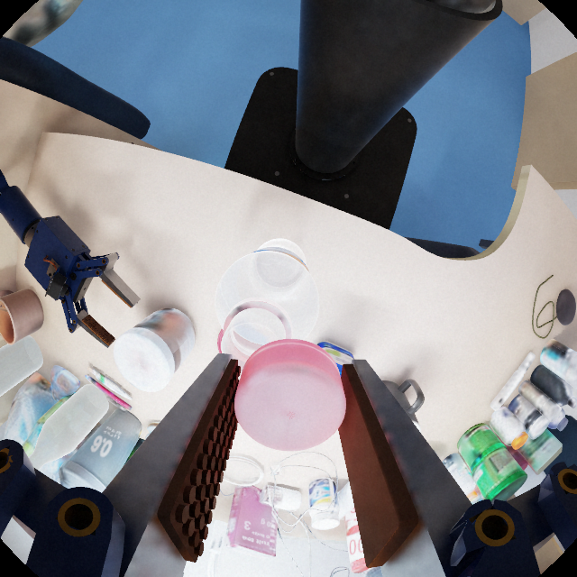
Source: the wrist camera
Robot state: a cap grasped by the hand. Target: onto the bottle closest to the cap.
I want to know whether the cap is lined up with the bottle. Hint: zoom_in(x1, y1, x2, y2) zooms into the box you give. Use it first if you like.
zoom_in(160, 250, 410, 500)
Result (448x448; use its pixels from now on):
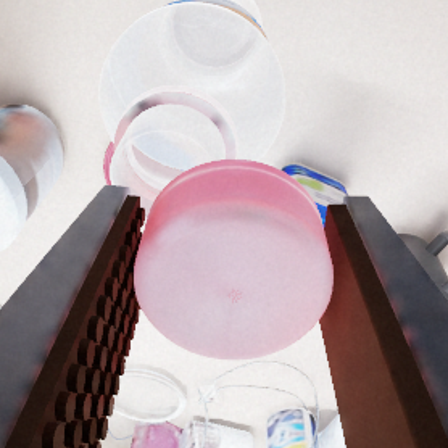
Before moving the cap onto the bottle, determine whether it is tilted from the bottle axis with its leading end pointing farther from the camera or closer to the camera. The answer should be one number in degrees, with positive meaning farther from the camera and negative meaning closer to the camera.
4
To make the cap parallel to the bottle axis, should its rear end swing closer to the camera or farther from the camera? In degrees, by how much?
4° farther
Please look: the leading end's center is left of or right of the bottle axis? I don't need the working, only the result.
right
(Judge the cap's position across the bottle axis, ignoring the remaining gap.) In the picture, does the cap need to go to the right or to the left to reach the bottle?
It needs to go to the left.
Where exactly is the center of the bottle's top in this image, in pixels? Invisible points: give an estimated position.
[165, 178]
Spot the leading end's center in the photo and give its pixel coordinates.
[234, 240]
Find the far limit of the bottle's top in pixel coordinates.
[159, 226]
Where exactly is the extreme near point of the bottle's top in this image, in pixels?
[172, 125]
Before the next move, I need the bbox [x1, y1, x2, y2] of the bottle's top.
[109, 125, 223, 227]
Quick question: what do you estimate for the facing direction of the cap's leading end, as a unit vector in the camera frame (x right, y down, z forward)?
[0.01, -0.16, 0.99]
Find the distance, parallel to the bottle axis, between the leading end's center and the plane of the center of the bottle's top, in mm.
23.8 mm
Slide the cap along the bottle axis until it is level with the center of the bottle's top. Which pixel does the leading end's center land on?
[234, 180]
